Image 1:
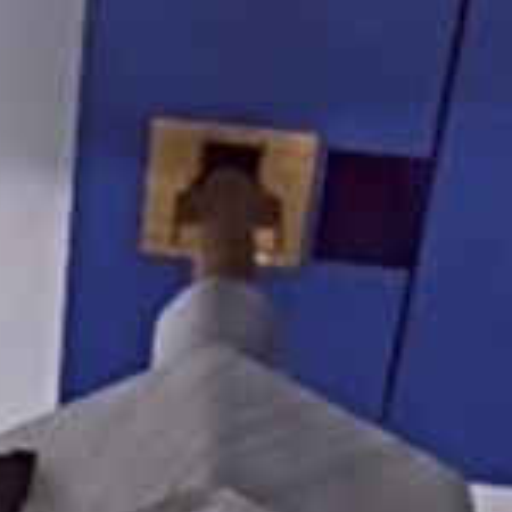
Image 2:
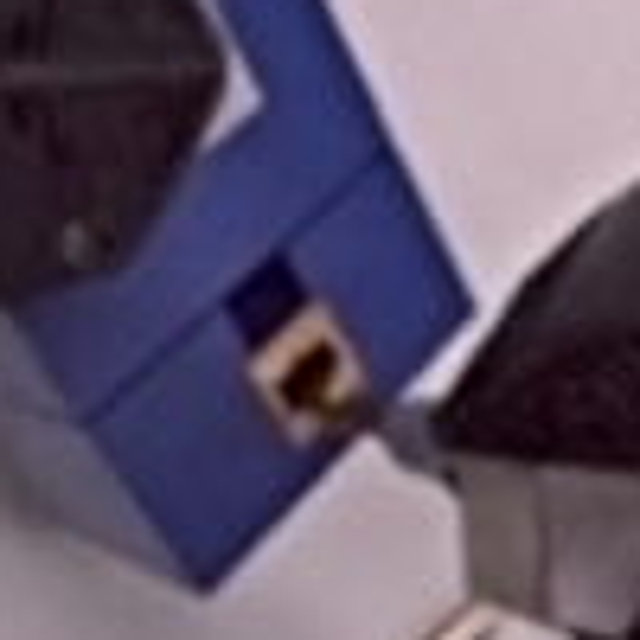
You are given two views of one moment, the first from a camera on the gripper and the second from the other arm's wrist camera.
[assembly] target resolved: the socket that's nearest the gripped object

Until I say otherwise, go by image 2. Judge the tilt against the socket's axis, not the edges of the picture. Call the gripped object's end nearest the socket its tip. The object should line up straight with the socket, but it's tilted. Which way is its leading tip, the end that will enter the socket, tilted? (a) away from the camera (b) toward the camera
a
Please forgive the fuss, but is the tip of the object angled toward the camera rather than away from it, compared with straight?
No
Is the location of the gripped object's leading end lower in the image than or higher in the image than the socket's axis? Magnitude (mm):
3.2 mm lower
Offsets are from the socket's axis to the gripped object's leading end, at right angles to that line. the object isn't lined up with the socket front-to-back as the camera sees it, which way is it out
forward, toward the camera
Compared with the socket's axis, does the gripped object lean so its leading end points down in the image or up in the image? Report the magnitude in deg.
4° up
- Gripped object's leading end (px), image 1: (229, 179)
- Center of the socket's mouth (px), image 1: (227, 195)
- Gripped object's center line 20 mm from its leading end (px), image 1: (224, 285)
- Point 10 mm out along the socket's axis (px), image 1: (225, 251)
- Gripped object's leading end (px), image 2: (304, 393)
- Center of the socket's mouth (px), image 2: (309, 374)
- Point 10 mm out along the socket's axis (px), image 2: (348, 383)
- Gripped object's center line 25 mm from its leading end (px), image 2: (401, 428)
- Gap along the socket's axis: 2.7 mm
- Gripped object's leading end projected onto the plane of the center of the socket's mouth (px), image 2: (294, 390)
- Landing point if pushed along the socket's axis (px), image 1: (229, 165)
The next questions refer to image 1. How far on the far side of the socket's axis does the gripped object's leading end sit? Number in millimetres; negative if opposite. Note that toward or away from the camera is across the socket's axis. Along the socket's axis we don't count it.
-4.0
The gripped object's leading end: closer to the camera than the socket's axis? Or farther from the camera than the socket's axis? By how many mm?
4.0 mm closer
